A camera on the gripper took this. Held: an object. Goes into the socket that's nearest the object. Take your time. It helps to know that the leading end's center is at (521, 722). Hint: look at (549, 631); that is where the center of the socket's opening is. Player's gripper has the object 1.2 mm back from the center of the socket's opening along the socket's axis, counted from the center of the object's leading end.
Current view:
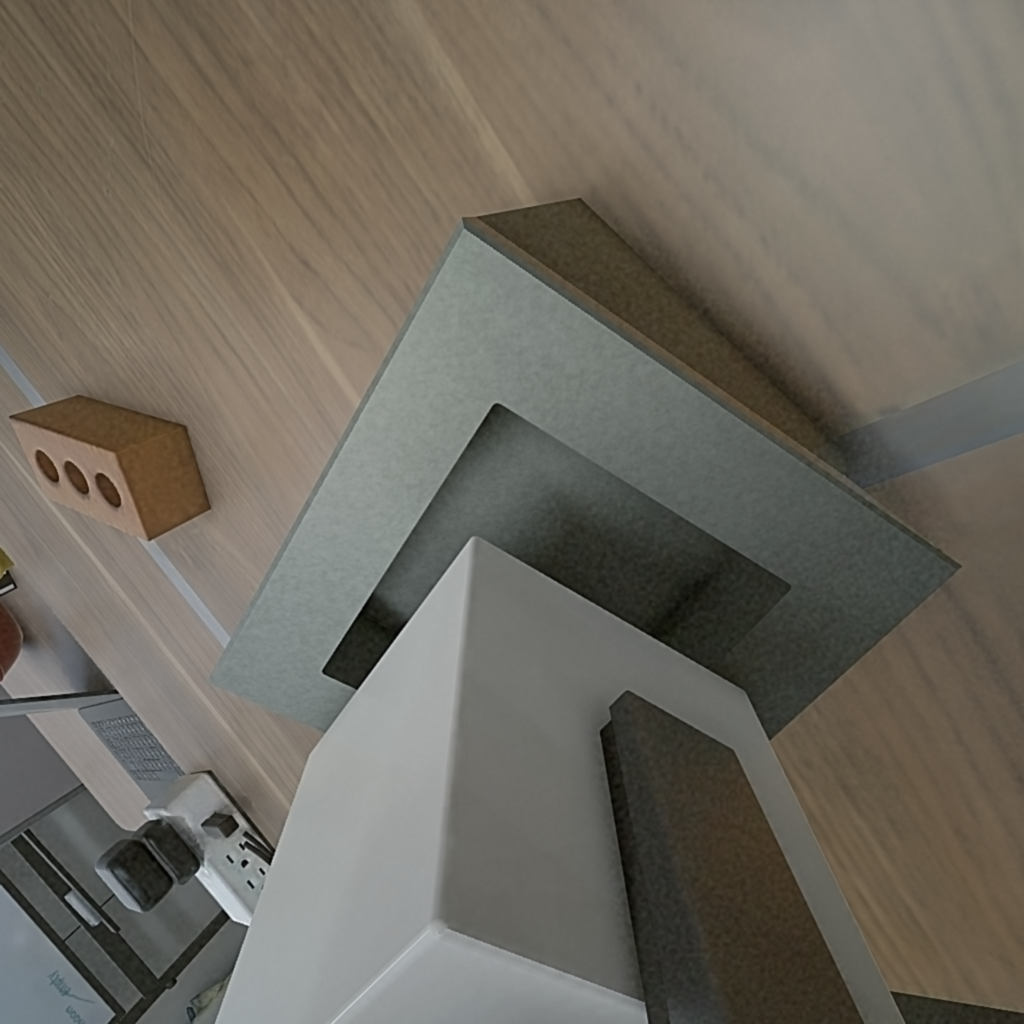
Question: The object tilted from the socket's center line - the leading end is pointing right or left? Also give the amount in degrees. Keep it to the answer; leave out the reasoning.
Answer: 0°
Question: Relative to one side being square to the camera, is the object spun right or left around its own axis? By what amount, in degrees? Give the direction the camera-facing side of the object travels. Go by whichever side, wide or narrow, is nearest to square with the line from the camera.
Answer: Right, 36°
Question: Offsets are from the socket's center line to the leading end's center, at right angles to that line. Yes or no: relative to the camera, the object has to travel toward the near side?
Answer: Yes
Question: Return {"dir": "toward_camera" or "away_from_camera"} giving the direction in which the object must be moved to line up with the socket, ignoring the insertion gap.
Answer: {"dir": "toward_camera"}
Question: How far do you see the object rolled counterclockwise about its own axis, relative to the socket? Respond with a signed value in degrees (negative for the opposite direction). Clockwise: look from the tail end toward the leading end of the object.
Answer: -1
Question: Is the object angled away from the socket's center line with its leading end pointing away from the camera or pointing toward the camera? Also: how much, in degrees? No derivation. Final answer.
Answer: Toward, 1°
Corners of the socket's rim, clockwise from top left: (495, 400), (793, 586), (587, 795), (320, 672)
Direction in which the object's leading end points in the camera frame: [-0.01, -0.46, 0.89]
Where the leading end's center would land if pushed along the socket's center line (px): (521, 718)
